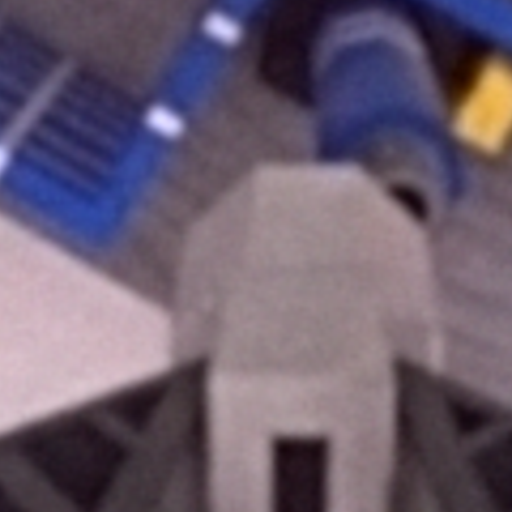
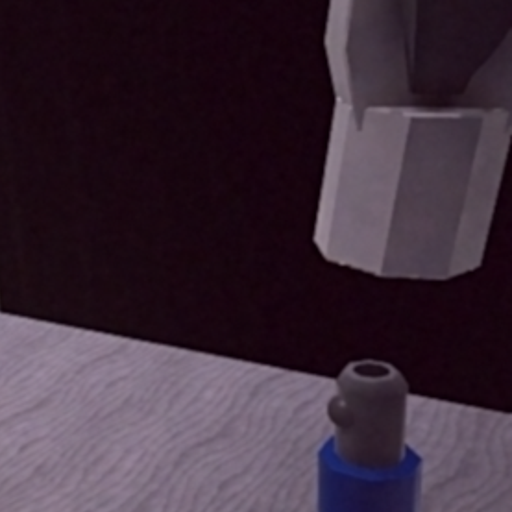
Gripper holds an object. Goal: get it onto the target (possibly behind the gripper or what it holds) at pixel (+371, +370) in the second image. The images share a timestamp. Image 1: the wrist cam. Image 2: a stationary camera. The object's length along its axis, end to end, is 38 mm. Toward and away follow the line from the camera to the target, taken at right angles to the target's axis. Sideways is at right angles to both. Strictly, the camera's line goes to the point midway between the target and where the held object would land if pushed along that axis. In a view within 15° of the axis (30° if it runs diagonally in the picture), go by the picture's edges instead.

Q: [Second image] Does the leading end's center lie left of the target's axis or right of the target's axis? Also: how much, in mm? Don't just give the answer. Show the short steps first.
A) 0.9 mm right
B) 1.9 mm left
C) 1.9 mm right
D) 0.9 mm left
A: Leading end at (392, 254), target at (371, 370)
Gap along the axis ≈ 19.1 mm
Pushed straight on, it lands at (387, 396)
Its miss has a component of 16.8 px right
Scale that way ≈ 8.81 px/mm
Offset = 16.8 / 8.81 = 1.9 mm
Answer: C
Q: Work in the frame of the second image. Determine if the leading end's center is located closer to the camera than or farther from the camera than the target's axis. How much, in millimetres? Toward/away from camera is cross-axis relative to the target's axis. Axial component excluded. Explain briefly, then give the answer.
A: The second image: leading end at (392, 254), target at (371, 370)
The first image: leading end at (306, 274), target at (400, 211)
Let g be the gap along the axis, d the offset away from the second image's camera, and s the offset to the right in the second image
s ≈ 1.9 mm
In the second image it looks 13.9 mm out along the axis: 0.89 g + 0.45 d = 13.9
In the first image it looks -7.2 mm across the axis (right is positive): 0.89 d - 0.45 s = -7.2
Solving: g = 19.2 mm, d = -7.1 mm
Answer: Closer, 7.1 mm
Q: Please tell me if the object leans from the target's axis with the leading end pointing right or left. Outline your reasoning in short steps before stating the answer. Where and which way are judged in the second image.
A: Leading end at (392, 254)
10 mm back along its center line: (408, 171)
If it were straight, that would be at (395, 172)
The difference has a component of 13.4 px right
At about 10.15 px/mm, that's 13.4 / 10.15 = 1.3 mm
Its rear end leans asin(1.3 / 10) = 7° that way, so its leading end points left
Answer: Left
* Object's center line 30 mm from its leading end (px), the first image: (301, 481)
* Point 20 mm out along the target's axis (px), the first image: (414, 276)
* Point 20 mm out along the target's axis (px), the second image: (375, 228)
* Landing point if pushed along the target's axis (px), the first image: (305, 213)
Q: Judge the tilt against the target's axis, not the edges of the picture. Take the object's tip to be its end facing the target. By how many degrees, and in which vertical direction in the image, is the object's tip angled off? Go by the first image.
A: 8° up
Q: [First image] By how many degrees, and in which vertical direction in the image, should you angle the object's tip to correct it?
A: 8° down
